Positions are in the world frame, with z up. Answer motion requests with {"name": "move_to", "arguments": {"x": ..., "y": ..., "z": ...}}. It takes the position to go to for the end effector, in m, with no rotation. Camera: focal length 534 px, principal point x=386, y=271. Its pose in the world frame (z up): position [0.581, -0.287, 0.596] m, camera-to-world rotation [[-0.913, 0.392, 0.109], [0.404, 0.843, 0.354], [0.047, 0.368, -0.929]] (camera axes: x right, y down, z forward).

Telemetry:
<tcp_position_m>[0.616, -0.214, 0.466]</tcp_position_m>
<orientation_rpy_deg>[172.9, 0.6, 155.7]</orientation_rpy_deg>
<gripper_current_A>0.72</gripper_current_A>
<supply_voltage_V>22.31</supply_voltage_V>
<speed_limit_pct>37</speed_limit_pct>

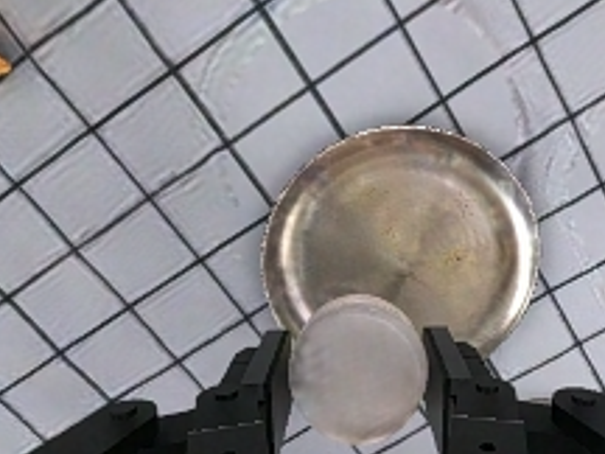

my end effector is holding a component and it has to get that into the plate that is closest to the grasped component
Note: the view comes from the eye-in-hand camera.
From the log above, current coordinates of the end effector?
[0.616, -0.214, 0.466]
